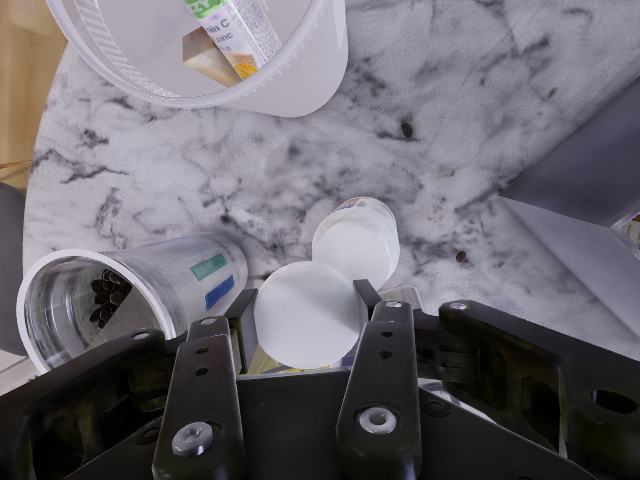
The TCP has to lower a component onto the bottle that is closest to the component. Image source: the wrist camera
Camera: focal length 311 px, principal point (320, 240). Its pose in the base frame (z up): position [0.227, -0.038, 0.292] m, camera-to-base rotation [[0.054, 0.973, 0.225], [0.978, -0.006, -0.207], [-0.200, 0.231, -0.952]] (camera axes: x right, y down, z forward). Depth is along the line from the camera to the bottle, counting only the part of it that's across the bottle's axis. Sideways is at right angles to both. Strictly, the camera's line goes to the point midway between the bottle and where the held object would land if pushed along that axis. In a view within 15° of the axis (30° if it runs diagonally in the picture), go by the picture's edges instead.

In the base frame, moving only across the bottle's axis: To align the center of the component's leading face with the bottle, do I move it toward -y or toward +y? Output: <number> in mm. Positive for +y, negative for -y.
16.4
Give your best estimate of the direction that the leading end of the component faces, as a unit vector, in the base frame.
[-0.03, -0.22, -0.97]
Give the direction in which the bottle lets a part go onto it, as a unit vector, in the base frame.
[0.00, 0.00, -1.00]
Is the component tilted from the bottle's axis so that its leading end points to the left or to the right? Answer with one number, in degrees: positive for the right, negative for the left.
-12
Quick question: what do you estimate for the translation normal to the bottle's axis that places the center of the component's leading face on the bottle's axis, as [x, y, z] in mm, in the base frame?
[-12.6, 16.4, 0.0]
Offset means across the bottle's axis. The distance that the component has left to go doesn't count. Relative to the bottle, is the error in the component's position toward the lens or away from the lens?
Away from the lens
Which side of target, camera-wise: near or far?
Far.
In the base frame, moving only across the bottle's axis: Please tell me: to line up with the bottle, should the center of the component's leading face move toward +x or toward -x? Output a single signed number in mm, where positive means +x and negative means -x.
-12.6
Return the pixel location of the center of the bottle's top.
(349, 263)
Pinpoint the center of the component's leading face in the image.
(307, 309)
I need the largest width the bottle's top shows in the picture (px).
78 px
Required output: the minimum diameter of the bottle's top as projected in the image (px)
72 px
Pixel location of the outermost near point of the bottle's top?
(366, 228)
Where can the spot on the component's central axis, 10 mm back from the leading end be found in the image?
(307, 321)
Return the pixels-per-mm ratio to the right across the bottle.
1.9
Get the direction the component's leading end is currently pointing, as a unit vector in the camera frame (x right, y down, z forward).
[-0.02, -0.25, 0.97]
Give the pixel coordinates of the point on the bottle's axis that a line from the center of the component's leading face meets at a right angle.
(342, 284)
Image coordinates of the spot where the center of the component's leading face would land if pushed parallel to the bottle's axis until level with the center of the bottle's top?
(320, 285)
